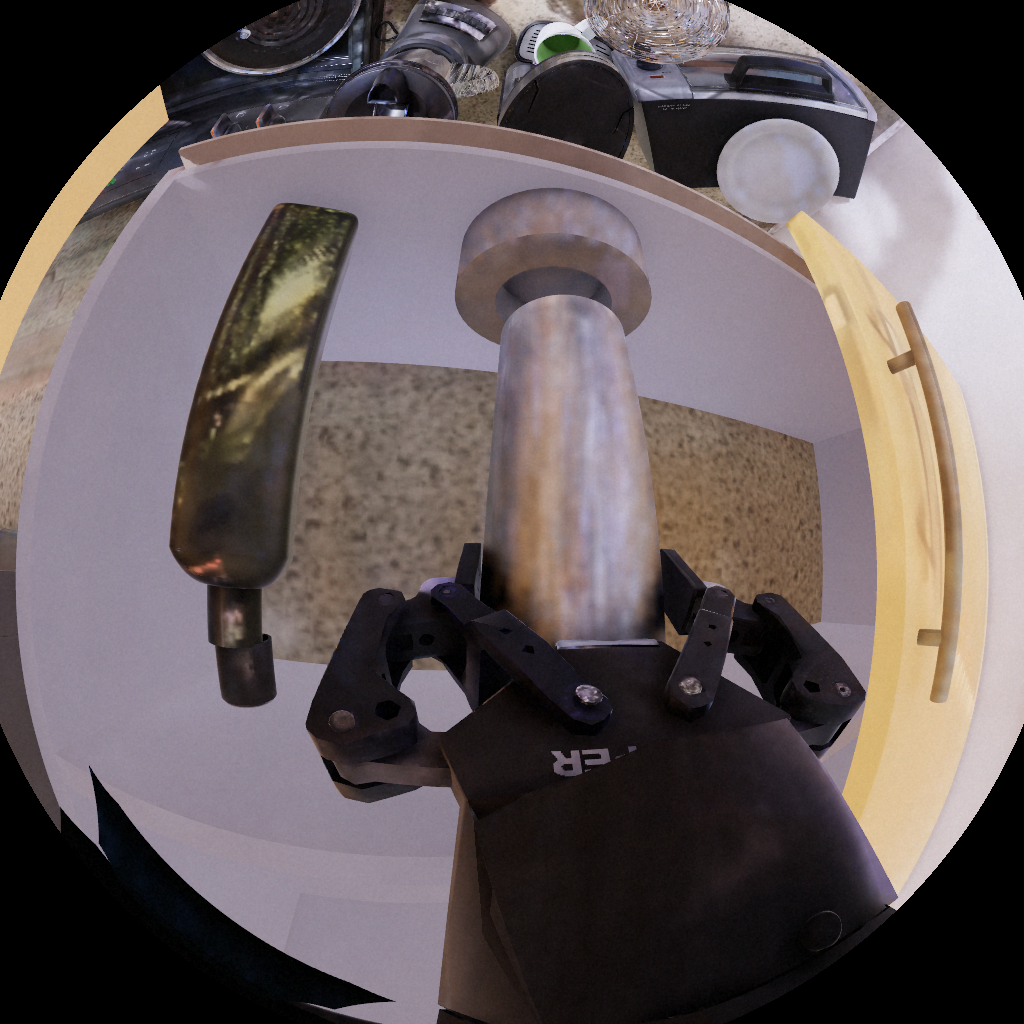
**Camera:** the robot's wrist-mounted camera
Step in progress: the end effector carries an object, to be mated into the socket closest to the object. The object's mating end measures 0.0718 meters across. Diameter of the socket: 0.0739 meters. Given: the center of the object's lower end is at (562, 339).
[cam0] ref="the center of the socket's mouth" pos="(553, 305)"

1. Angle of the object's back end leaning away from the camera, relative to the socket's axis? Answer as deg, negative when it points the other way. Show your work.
If it were straight, the object would be seen about 56° from end-on
It's seen about 46° from end-on
Its back end leans 56 - 46 = 10° towards the camera, so its leading end points away from the camera
Answer: -10
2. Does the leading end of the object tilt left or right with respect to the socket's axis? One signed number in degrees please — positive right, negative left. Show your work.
Leading end at (562, 339)
50 mm back along its center line: (567, 411)
If it were straight, that would be at (564, 418)
The difference has a component of 2.4 px right
At about 1.94 px/mm, that's 2.4 / 1.94 = 1.2 mm
Its back end leans asin(1.2 / 50) = 1° that way, so its leading end points left
Answer: -1
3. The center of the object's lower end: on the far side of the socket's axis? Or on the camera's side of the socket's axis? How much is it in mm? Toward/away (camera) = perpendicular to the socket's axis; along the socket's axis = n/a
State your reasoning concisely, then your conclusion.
Leading end at (562, 339), socket at (553, 305)
Gap along the axis ≈ 33.8 mm
Pushed straight in, it lands at (561, 296)
Its miss has a component of 9.3 px towards the camera
Scale that way ≈ 0.98 px/mm
Offset = 9.3 / 0.98 = 9.5 mm
Answer: Camera's side, 9.5 mm
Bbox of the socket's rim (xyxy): [494, 266, 611, 336]
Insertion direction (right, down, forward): [0.03, -0.99, 0.14]
